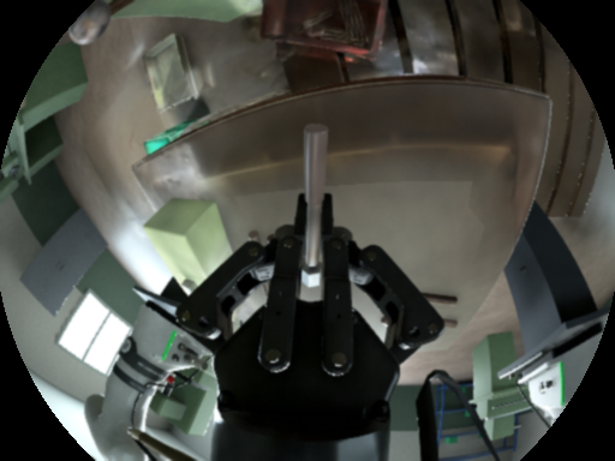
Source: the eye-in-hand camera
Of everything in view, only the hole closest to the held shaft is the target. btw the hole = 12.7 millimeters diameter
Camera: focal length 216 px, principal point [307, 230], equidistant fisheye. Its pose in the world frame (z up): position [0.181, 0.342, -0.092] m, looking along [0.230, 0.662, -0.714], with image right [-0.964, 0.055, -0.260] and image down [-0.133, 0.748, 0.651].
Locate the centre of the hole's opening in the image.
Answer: [311, 265]
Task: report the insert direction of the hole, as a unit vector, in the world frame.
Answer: [0.05, 1.00, 0.00]
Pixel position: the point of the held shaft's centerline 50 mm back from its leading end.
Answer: [313, 225]
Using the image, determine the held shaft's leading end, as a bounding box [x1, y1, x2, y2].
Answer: [305, 255, 318, 267]
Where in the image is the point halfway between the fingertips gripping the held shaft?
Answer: [315, 204]
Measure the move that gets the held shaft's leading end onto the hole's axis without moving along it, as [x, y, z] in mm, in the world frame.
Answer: [1.1, -0.1, -3.5]
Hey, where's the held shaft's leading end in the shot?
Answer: [312, 261]
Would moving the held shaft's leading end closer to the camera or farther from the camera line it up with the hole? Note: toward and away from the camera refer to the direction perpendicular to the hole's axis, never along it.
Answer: farther
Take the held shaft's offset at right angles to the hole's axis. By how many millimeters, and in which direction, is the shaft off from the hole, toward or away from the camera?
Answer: 3.7 mm toward the camera
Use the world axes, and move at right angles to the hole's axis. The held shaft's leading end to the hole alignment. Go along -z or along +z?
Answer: -z
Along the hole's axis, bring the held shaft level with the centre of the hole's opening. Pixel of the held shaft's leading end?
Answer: [312, 268]
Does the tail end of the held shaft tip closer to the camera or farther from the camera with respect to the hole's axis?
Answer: closer
